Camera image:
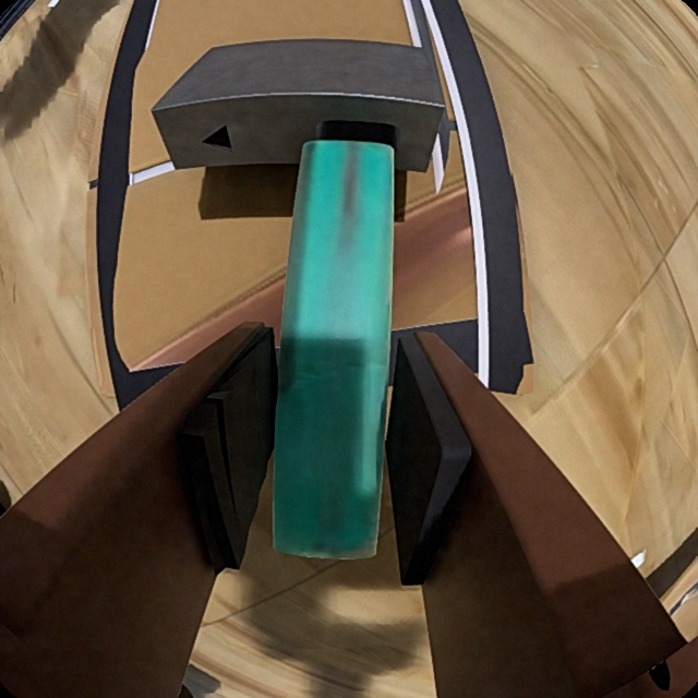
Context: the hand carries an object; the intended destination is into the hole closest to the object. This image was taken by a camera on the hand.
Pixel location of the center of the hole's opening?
[358, 138]
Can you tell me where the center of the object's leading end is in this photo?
[348, 149]
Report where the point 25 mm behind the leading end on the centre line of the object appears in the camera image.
[342, 234]
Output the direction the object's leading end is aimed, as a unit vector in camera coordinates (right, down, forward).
[0.06, -0.99, 0.09]
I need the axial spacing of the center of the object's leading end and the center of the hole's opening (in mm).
9.2
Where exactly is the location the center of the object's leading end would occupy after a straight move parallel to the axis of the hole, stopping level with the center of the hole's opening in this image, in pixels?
[350, 131]
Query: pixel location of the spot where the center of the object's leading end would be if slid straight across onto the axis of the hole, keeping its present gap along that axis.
[356, 157]
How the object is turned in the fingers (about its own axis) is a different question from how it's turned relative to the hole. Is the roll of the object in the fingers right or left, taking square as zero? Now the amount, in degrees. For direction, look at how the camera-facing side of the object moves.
1° right
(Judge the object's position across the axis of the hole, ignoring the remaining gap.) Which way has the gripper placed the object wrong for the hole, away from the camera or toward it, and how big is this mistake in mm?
Toward the camera, 2.2 mm.
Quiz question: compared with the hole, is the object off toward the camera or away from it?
Toward it
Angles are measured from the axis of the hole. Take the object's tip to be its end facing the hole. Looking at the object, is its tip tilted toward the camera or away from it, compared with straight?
toward
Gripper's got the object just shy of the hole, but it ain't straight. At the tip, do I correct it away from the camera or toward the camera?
Away
